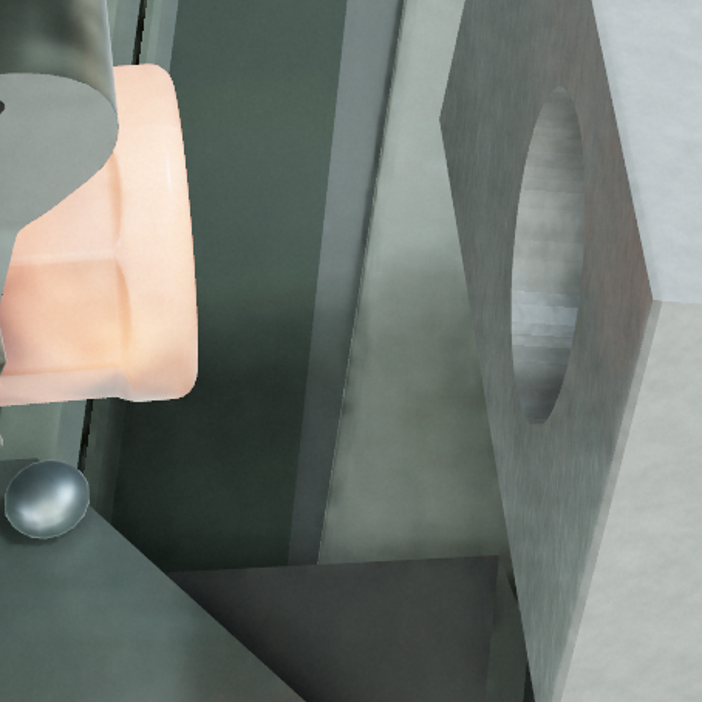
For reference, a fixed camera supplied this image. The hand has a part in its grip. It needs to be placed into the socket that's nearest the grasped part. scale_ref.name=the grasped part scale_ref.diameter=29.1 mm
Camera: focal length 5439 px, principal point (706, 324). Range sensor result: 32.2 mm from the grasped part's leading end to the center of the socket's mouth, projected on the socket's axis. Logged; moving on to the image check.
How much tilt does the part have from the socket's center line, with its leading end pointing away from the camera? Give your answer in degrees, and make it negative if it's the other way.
-5
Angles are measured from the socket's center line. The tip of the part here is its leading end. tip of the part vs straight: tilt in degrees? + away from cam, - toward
-5°
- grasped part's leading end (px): (183, 229)
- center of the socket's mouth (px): (547, 257)
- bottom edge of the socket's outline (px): (534, 427)
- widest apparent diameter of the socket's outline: 339 px
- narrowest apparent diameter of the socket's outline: 69 px
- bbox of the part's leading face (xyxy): [167, 63, 200, 394]
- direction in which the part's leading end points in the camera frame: [0.99, -0.08, 0.15]
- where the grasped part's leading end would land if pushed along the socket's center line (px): (547, 256)
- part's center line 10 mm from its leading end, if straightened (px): (68, 221)
